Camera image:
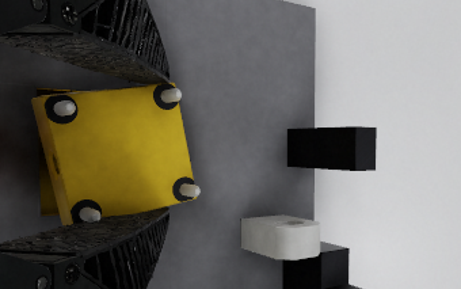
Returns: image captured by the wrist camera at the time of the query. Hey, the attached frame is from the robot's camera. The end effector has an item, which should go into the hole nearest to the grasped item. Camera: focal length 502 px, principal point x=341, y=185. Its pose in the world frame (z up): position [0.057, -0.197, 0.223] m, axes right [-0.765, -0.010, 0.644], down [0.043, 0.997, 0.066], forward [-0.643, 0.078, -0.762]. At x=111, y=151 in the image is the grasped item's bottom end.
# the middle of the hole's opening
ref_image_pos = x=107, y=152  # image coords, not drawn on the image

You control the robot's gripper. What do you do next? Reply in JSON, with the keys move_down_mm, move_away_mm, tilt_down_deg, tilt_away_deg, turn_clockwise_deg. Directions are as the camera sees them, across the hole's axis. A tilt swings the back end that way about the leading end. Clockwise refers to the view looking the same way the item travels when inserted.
{"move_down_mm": 0.3, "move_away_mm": -0.6, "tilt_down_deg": 0, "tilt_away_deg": -1, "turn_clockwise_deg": 11}
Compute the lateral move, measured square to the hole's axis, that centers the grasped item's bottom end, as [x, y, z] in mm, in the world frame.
[0.6, 0.3, 0.0]
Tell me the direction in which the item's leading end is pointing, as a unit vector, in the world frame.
[0.01, 0.00, -1.00]
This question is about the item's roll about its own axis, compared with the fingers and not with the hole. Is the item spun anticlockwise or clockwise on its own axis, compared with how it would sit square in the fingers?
Anticlockwise
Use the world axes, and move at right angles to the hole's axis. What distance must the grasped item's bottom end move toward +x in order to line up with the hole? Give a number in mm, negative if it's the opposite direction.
1
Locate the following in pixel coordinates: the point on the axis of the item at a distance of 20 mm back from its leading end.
x=129, y=152
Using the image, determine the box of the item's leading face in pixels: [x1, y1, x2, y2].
[30, 86, 179, 224]
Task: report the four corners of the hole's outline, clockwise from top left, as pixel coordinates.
x=35, y=85, x=166, y=95, x=168, y=208, x=40, y=218
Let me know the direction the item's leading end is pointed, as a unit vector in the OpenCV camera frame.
[-0.65, -0.06, 0.76]
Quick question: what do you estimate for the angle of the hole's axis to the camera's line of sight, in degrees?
15
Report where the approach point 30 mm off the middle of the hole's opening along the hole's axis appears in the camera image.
x=132, y=154
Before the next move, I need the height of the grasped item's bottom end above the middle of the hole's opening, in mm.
3
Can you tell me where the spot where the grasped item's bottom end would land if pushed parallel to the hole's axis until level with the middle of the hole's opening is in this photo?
x=109, y=151
